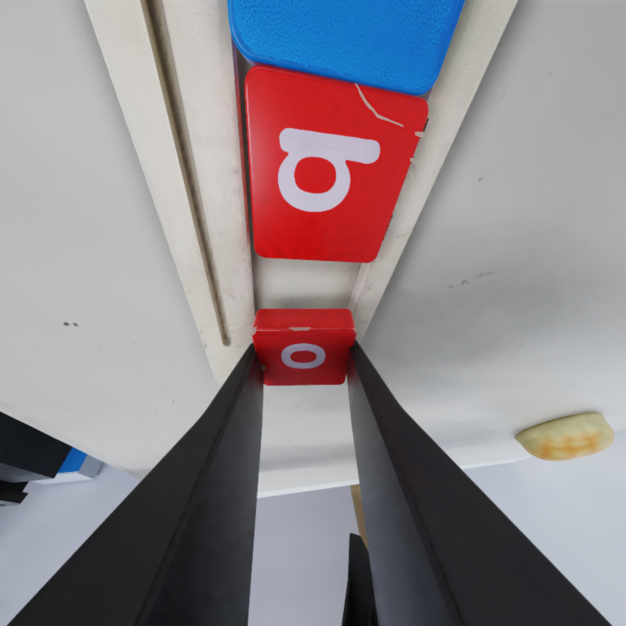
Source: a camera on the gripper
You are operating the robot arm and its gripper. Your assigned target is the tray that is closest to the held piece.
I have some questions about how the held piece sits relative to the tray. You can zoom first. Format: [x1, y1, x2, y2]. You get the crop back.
[160, 160, 460, 460]
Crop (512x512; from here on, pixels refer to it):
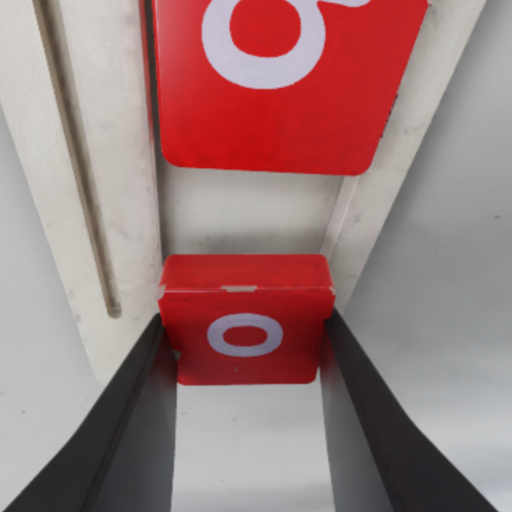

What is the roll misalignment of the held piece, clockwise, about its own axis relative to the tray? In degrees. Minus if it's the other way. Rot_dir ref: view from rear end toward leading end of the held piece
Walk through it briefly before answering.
Across its leading end, its midline runs from (172, 308) to (318, 308)
Matched to the tray, that would run from (172, 304) to (316, 312)
So it's rolled about 6° anticlockwise
So: -6

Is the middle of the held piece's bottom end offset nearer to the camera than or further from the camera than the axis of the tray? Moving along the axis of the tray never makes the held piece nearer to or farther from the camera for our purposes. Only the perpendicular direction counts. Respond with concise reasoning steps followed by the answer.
Leading end at (246, 308), tray at (242, 293)
Gap along the axis ≈ 2.8 mm
Pushed straight in, it lands at (245, 298)
Its miss has a component of 5.0 px further from the camera
Scale that way ≈ 2.93 px/mm
Offset = 5.0 / 2.93 = 1.7 mm
So: Further

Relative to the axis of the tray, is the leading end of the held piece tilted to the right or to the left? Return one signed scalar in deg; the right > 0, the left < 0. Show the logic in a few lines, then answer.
Leading end at (246, 308)
10 mm back along its center line: (246, 347)
If it were straight, that would be at (251, 348)
The difference has a component of 4.4 px to the left
At about 5.08 px/mm, that's 4.4 / 5.08 = 0.9 mm
Its rear end leans asin(0.9 / 10) = 5° that way, so its leading end points to the right
So: 5

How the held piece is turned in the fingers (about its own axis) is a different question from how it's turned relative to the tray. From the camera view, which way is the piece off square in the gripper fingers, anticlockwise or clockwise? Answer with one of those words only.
clockwise

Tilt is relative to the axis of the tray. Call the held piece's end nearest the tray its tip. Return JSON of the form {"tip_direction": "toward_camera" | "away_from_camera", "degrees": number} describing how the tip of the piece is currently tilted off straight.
{"tip_direction": "away_from_camera", "degrees": 3}
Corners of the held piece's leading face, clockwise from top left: (161, 252), (329, 252), (309, 350), (181, 351)
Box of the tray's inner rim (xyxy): [148, 138, 367, 377]
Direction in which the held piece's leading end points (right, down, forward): [-0.04, -0.67, 0.74]
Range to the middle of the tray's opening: 8.1 cm
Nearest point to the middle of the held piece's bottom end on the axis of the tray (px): (243, 303)
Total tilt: 6°
